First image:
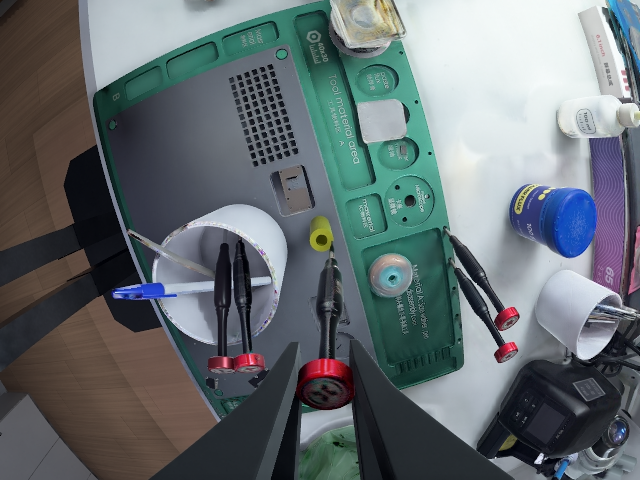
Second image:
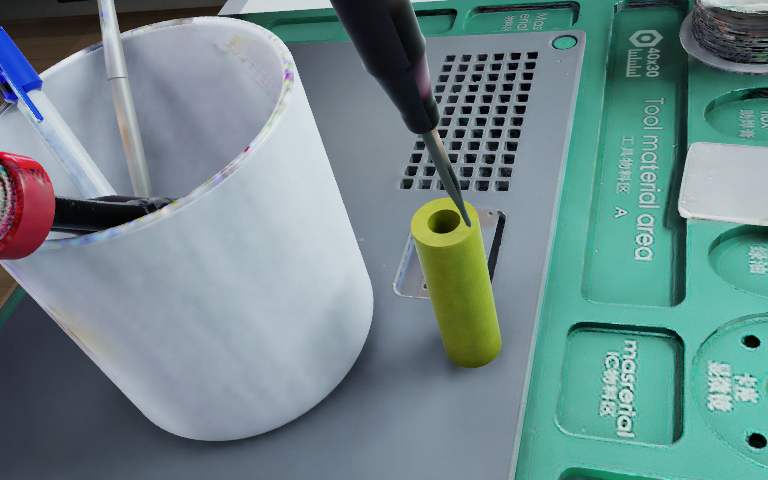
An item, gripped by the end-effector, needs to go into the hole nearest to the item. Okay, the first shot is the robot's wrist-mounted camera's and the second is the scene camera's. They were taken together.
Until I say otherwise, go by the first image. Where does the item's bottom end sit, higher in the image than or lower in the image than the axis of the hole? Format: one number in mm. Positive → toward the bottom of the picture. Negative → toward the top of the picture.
0.2
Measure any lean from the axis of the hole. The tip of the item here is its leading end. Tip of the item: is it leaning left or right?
Right.
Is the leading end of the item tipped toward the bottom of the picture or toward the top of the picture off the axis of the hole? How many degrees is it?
up, 7°
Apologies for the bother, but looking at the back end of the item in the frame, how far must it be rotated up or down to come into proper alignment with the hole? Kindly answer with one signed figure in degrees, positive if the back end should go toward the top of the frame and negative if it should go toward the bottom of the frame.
+7°
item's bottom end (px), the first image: (332, 240)
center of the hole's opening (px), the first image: (321, 240)
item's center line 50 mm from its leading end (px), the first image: (330, 275)
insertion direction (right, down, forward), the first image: [-0.02, -0.24, 0.97]
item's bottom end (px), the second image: (470, 226)
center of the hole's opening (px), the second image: (443, 221)
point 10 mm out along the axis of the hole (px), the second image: (436, 191)
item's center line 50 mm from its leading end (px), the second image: (398, 62)
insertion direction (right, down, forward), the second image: [0.22, 0.67, 0.71]
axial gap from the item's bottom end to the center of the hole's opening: 0.9 mm
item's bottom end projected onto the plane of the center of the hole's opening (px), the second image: (470, 229)
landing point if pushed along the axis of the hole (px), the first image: (332, 240)
